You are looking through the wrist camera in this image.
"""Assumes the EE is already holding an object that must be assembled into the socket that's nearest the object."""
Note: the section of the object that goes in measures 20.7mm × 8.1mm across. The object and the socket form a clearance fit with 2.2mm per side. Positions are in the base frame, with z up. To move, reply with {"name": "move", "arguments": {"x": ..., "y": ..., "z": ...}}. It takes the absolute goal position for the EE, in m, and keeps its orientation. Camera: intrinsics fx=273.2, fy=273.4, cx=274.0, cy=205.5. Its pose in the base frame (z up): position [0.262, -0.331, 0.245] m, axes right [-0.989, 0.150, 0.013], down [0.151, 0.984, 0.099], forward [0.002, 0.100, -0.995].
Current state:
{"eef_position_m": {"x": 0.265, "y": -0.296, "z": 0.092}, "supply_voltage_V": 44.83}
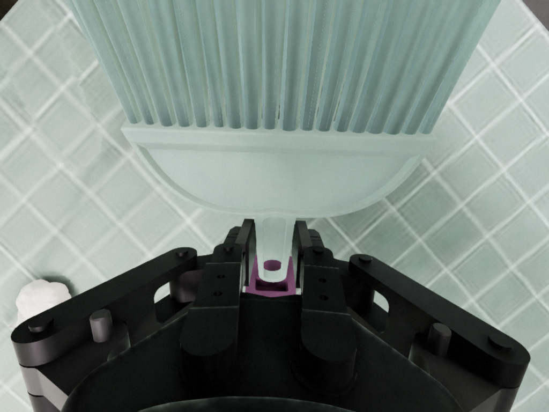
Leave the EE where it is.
{"name": "move", "arguments": {"x": 0.265, "y": -0.296, "z": 0.092}}
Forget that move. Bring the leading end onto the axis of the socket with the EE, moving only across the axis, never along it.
{"name": "move", "arguments": {"x": 0.265, "y": -0.294, "z": 0.095}}
